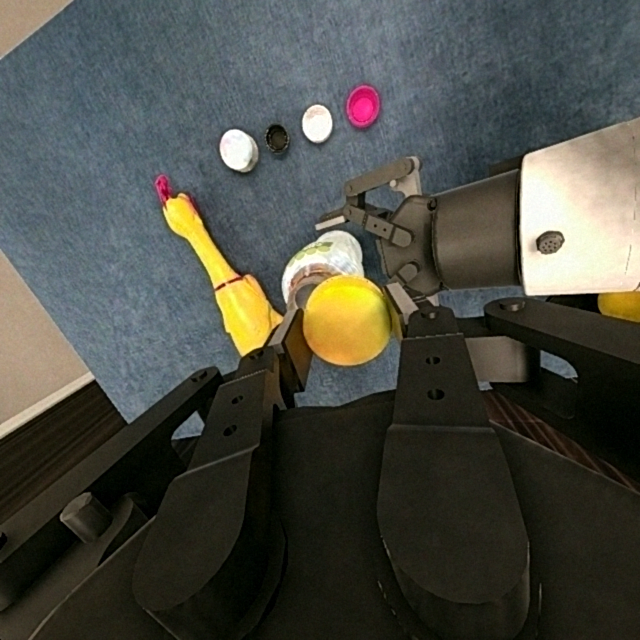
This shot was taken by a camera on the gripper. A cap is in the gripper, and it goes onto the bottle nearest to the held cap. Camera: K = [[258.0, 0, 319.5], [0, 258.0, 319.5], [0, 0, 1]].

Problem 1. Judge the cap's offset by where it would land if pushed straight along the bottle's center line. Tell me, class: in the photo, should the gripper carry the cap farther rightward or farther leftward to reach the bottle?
It should carry it farther leftward.
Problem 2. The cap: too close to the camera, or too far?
Too close
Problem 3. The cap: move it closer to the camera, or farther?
Farther
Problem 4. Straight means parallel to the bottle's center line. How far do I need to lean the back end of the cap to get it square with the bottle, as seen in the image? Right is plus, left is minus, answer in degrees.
-4°
